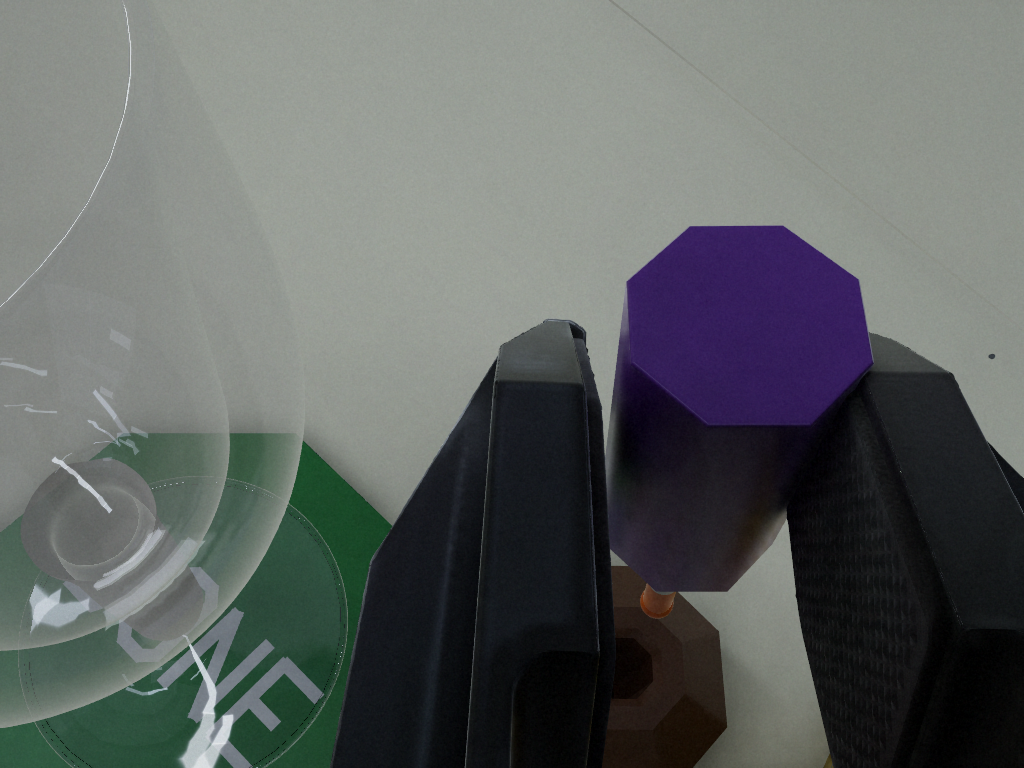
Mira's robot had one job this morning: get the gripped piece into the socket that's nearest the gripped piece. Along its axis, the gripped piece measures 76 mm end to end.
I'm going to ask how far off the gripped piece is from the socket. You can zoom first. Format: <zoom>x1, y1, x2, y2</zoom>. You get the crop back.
<zoom>480, 468, 780, 768</zoom>
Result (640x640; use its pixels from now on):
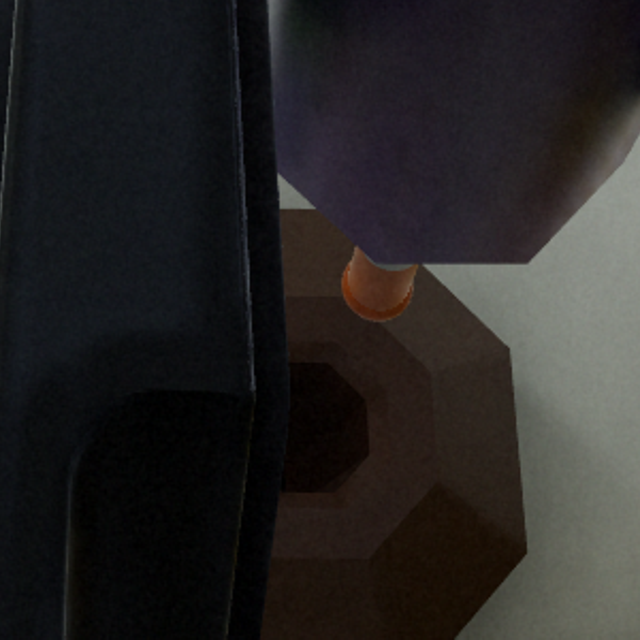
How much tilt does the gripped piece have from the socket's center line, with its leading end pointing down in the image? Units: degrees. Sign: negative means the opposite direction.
4
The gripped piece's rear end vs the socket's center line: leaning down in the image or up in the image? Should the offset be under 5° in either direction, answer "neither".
neither
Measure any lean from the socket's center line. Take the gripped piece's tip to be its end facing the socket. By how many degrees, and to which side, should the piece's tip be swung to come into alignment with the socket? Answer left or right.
8 degrees, left
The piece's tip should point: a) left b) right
a
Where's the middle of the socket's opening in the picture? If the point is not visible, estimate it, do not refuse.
[309, 423]
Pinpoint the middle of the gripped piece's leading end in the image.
[374, 295]
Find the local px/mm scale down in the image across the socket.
11.9
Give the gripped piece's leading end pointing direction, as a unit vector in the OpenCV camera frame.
[0.03, 0.47, 0.88]
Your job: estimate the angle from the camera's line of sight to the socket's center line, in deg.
15
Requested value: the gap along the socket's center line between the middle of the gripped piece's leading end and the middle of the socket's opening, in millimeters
49.2
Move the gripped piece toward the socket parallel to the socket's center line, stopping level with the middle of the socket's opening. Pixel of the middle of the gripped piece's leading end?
[243, 421]
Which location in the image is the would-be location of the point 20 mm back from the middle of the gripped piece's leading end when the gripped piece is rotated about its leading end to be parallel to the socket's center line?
[453, 218]
